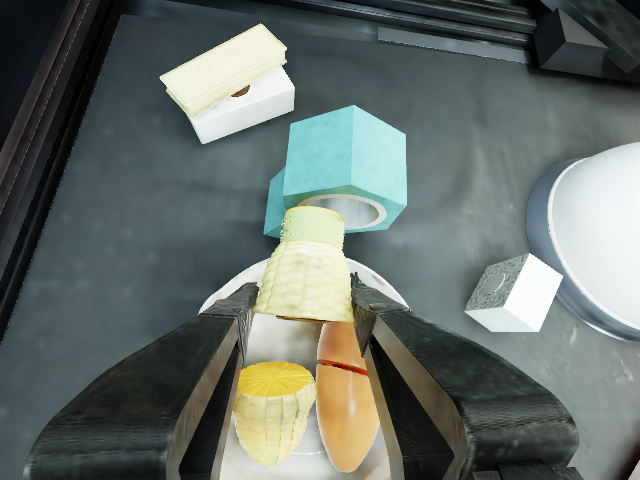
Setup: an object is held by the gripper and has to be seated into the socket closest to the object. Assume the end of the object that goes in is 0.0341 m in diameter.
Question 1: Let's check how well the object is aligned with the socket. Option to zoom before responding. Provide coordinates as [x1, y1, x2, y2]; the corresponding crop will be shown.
[210, 120, 440, 350]
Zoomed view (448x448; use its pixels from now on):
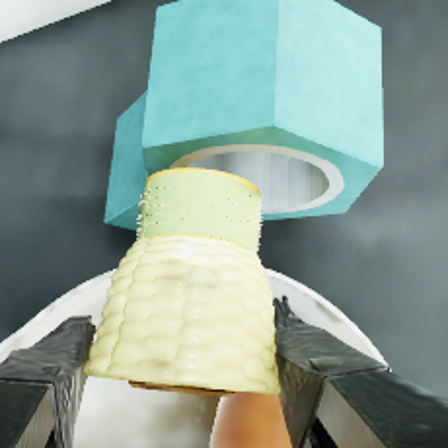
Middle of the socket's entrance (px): x=254, y=183
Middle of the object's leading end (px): x=203, y=188
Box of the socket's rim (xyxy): [181, 151, 329, 209]
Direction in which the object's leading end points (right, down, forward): [0.10, -0.96, 0.25]
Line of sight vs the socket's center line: 68°
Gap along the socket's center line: 6 mm
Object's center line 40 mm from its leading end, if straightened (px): x=188, y=380
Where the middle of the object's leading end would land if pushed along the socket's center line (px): x=205, y=161
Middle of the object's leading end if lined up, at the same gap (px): x=253, y=209
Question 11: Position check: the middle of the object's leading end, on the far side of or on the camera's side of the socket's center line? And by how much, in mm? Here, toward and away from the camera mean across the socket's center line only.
Camera's side, 11 mm
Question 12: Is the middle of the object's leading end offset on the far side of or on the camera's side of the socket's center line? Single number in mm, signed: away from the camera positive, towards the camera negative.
-11
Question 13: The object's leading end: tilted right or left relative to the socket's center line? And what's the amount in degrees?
Right, 2°
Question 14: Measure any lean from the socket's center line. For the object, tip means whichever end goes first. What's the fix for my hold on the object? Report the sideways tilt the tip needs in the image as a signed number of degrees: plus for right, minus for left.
-2°
